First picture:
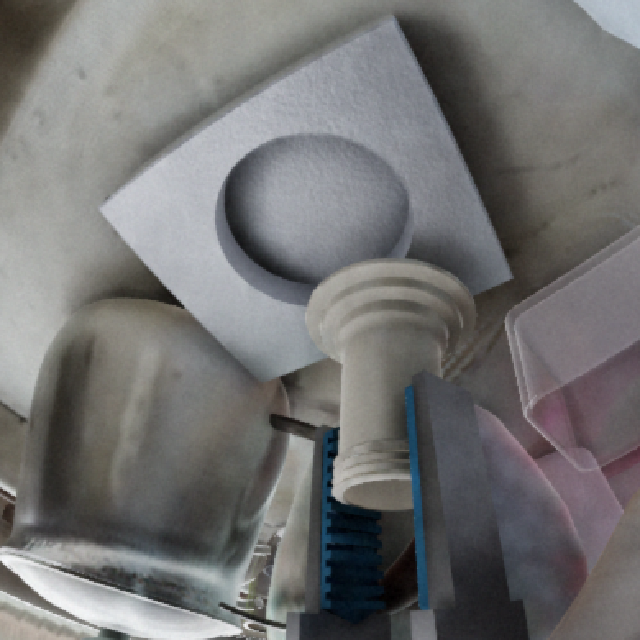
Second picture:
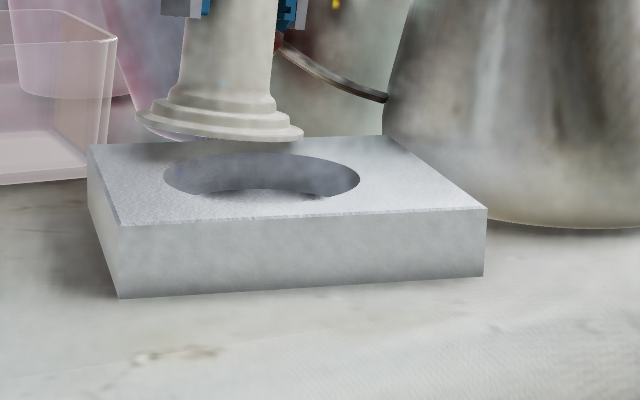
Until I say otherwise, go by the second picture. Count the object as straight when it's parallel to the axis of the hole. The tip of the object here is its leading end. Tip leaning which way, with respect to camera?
Toward the camera.
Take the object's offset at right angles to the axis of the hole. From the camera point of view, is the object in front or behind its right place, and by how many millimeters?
Behind, 33.8 mm
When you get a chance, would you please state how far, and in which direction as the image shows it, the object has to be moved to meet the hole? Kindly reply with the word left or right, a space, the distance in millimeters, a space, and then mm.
right 12.4 mm
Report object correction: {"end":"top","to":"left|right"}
{"end":"top","to":"left"}
